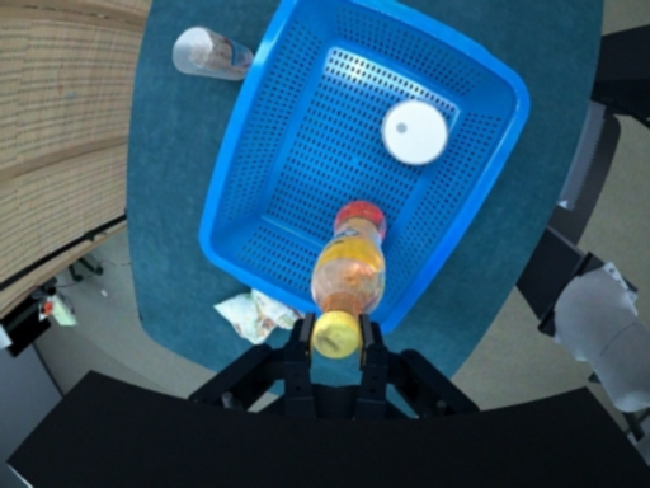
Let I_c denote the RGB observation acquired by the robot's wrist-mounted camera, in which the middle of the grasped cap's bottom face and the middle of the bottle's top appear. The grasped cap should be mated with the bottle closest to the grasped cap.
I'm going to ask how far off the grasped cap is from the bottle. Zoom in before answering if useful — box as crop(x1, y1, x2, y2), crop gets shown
crop(270, 280, 400, 410)
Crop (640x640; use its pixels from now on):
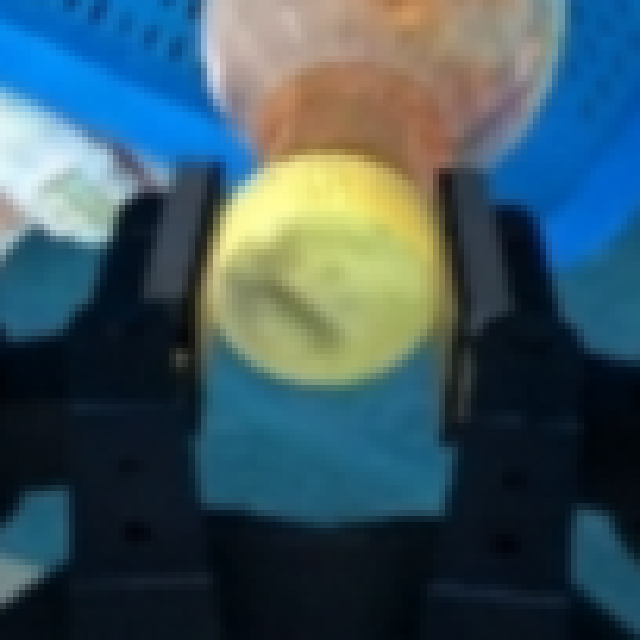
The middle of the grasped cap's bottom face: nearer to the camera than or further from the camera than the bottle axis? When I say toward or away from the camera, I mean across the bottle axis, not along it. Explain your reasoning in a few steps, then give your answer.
Leading end at [327, 246], bottle at [341, 197]
Gap along the axis ≈ 16.8 mm
Pushed straight on, it lands at [342, 174]
Its miss has a component of 23.3 px nearer to the camera
Scale that way ≈ 5.18 px/mm
Offset = 23.3 / 5.18 = 4.5 mm
Answer: Nearer
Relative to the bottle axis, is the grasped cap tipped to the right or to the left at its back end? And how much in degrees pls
Right, 6 degrees
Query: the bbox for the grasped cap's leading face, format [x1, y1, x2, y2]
[217, 152, 437, 332]
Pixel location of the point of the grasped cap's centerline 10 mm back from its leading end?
[326, 286]
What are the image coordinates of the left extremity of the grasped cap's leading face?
[217, 229]
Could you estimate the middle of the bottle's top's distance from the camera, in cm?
21.7 cm
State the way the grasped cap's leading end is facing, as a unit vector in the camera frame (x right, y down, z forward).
[0.04, -0.28, 0.96]
